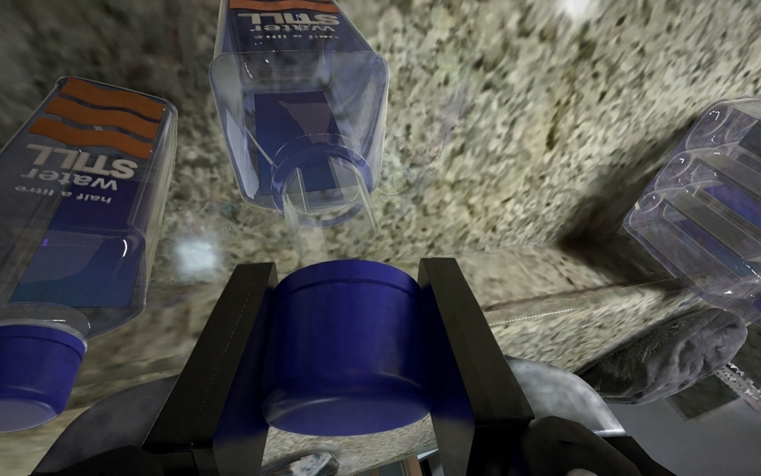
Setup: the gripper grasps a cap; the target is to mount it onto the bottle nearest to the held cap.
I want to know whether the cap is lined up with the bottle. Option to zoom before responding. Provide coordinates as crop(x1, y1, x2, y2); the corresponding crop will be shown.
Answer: crop(130, 86, 520, 476)
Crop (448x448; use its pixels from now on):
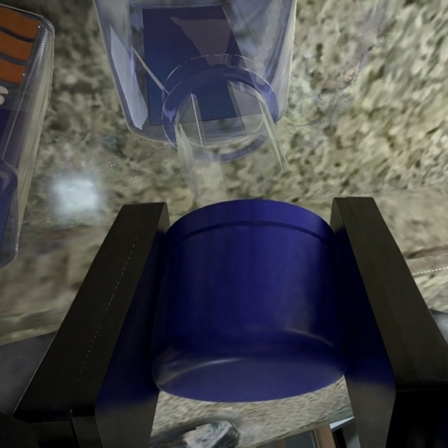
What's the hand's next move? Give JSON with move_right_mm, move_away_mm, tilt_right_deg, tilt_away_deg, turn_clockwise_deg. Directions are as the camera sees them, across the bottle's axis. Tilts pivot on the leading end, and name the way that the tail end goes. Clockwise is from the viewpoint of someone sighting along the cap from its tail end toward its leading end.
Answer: {"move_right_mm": 1.6, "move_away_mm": 6.0, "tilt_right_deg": 13, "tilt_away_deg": -2, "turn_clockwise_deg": 0}
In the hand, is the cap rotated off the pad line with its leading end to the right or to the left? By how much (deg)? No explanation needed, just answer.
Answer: 0°
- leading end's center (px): [250, 250]
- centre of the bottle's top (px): [237, 172]
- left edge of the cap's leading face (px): [166, 258]
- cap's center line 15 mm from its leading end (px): [251, 332]
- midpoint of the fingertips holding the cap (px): [250, 248]
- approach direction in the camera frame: [-0.28, -0.70, 0.66]
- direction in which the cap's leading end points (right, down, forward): [-0.07, -0.76, 0.65]
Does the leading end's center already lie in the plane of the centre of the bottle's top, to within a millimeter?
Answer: no
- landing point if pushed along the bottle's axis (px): [226, 156]
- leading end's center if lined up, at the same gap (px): [263, 264]
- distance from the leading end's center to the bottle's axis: 6.2 mm
